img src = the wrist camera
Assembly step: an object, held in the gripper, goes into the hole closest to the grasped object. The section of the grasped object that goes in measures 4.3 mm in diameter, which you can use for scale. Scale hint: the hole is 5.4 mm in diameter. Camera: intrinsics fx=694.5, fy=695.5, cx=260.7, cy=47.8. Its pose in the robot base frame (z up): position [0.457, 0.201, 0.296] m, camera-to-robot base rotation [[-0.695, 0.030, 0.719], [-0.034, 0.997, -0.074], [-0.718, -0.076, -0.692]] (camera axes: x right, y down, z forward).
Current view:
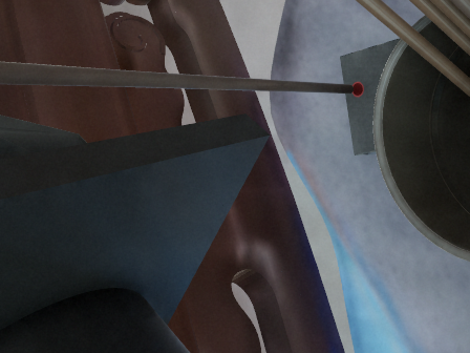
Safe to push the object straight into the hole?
Not yet. Shift the object 3 mm further from the camera. Then push it straight in.

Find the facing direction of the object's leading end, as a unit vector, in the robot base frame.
[0.00, -0.01, -1.00]

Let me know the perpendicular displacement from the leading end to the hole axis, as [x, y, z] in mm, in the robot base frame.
[2.7, -0.1, 0.0]

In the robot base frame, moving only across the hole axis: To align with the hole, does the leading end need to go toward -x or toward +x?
+x

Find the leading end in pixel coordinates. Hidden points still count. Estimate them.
[351, 89]

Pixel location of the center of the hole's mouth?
[357, 89]

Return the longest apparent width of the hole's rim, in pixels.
13

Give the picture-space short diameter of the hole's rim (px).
10

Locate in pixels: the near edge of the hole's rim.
[362, 89]

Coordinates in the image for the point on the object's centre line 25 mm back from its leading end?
[311, 87]

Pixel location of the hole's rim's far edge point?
[352, 89]

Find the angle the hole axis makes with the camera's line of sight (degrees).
38.1

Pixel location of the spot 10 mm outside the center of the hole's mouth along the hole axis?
[343, 88]

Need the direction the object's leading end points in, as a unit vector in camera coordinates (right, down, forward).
[0.72, 0.07, 0.70]

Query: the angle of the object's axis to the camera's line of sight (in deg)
38.4

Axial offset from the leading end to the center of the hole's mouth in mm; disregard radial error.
8 mm

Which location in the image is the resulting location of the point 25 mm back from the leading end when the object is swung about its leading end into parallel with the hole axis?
[311, 86]

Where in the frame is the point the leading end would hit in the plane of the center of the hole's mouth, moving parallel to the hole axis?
[362, 89]

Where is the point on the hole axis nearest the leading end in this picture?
[346, 88]
